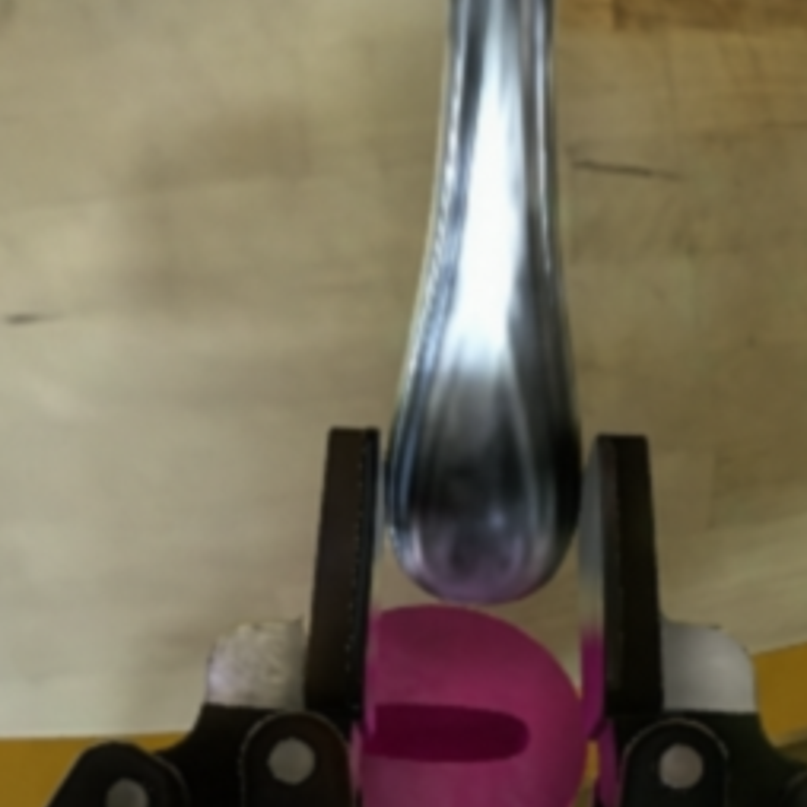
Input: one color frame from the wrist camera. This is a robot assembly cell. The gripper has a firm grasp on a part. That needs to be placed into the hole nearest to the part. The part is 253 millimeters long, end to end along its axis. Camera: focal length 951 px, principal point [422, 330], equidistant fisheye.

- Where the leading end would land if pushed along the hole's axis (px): [470, 665]
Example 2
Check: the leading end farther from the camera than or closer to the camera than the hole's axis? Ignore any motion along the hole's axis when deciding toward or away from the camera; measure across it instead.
Farther
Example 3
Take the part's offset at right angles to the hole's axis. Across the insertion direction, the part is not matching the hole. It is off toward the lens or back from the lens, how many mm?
Back from the lens, 13.5 mm.
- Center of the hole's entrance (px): [431, 732]
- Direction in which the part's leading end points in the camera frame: [-0.01, 0.89, 0.46]
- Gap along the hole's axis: 21.4 mm
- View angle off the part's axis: 46.4 degrees
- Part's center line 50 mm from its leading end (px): [492, 310]
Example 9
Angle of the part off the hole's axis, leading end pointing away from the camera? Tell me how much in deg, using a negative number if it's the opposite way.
-13.8
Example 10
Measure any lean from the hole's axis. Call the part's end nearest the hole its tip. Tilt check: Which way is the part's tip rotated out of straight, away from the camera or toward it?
The tip is rotated 13.8° toward the camera.
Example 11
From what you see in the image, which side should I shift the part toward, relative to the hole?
The left
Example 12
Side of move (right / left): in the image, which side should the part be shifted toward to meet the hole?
Left
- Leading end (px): [476, 600]
